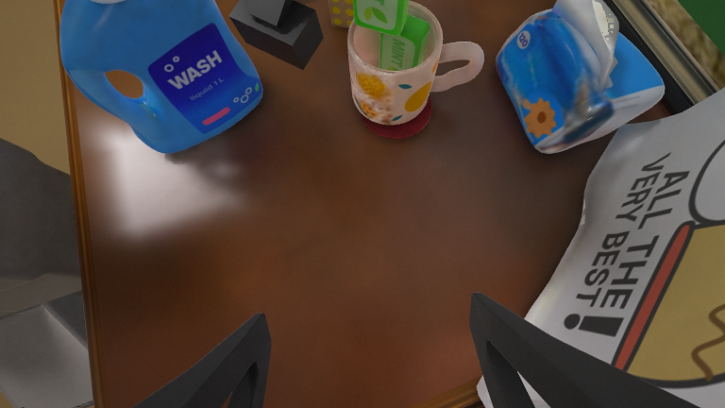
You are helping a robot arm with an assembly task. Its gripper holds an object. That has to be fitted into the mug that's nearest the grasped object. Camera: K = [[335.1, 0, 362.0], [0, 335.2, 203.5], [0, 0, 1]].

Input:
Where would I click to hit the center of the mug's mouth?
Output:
[395, 34]
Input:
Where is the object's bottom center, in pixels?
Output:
[380, 23]
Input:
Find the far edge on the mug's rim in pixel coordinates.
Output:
[397, 0]
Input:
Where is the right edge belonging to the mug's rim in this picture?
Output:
[438, 36]
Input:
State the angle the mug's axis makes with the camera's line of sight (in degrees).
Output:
44
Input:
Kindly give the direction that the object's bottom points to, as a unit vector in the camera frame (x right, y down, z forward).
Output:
[0.03, 0.28, 0.96]
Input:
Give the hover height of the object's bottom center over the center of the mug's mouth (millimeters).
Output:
5.4
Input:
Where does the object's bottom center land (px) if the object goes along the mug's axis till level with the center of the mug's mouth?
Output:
[380, 28]
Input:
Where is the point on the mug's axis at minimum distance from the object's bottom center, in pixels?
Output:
[395, 30]
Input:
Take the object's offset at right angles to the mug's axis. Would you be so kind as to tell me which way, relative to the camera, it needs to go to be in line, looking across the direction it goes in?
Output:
Toward the camera
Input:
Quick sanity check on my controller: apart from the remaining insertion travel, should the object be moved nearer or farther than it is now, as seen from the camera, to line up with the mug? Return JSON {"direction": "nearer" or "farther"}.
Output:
{"direction": "nearer"}
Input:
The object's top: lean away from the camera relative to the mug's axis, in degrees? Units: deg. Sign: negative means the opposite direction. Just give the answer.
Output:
-1
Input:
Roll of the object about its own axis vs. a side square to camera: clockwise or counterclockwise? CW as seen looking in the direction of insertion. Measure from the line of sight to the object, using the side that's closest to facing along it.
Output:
Clockwise
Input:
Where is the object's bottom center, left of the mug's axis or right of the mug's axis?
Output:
Left
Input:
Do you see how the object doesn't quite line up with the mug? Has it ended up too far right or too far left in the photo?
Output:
It's ended up too far left.
